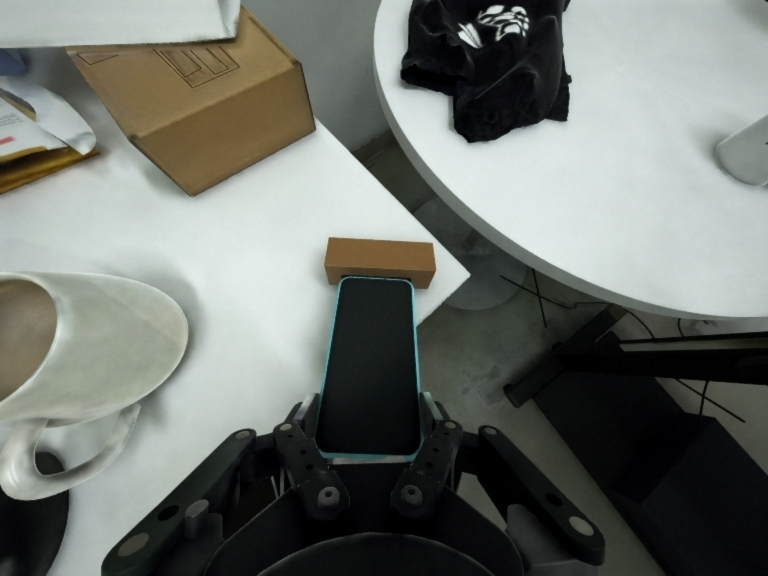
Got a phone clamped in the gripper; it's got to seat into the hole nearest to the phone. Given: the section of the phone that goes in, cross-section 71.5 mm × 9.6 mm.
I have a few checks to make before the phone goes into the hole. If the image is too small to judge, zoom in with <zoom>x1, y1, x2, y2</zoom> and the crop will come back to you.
<zoom>180, 210, 490, 520</zoom>
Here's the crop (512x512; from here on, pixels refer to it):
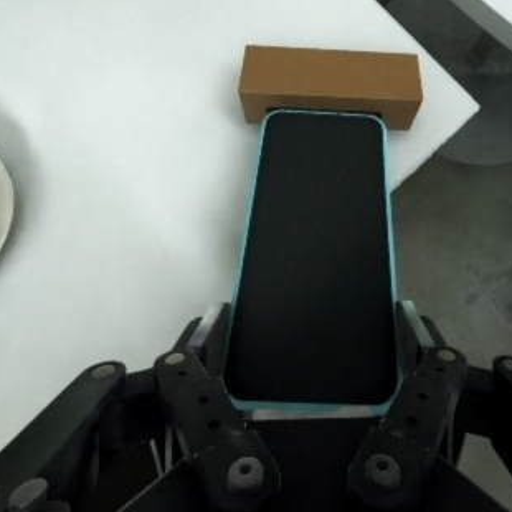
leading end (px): [324, 115]
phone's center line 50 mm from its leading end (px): [321, 191]
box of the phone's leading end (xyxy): [274, 108, 375, 121]
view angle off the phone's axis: 52 degrees
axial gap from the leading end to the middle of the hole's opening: 7 mm
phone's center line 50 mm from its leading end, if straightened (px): [322, 194]
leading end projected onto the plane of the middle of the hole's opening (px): [325, 104]
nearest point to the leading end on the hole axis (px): [324, 124]
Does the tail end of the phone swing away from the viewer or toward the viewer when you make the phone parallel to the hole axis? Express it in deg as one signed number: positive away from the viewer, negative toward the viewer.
5
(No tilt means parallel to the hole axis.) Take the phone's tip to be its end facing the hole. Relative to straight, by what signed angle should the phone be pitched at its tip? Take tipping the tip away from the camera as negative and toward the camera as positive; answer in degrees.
+5°
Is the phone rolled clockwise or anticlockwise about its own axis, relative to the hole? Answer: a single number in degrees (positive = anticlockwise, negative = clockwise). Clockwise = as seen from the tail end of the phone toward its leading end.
1
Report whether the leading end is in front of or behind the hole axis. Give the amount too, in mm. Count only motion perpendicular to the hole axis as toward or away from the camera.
in front, 11 mm
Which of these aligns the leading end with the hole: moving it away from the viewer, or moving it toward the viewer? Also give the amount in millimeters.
away, 11 mm
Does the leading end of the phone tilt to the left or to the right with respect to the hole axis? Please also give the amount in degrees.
right, 1 degree
